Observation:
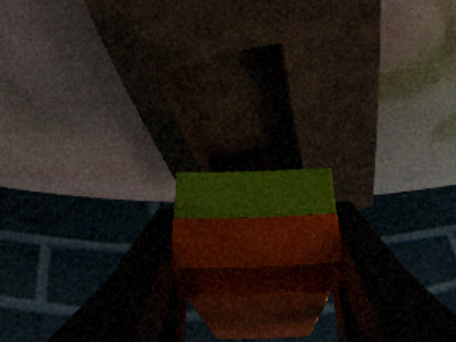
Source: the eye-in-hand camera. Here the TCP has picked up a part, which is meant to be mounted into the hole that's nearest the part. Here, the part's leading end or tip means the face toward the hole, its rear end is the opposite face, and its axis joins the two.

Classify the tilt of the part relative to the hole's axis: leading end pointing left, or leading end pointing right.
Right
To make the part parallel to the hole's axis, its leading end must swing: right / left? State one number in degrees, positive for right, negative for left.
-7
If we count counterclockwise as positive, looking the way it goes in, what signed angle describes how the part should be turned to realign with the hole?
7°
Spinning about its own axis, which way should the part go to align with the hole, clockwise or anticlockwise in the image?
It should go anticlockwise.
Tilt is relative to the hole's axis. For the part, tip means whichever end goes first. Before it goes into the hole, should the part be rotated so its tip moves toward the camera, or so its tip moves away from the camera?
It should be rotated so its tip moves away from the camera.
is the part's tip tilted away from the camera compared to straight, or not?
no
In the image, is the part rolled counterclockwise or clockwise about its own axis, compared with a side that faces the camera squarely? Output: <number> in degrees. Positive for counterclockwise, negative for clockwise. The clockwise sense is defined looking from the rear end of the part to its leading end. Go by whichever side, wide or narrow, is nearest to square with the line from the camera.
1
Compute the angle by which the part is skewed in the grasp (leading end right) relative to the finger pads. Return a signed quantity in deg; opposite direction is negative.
0
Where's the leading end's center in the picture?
(257, 227)
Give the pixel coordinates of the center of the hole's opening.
(240, 131)
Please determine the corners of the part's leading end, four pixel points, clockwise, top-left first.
(175, 171), (331, 166), (311, 259), (209, 263)
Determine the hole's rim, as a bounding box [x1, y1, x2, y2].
[153, 42, 304, 192]
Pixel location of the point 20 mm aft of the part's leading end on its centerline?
(260, 302)
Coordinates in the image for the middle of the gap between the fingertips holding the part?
(256, 224)
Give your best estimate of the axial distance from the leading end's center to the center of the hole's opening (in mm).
29.7 mm
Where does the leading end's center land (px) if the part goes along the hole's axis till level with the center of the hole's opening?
(242, 134)
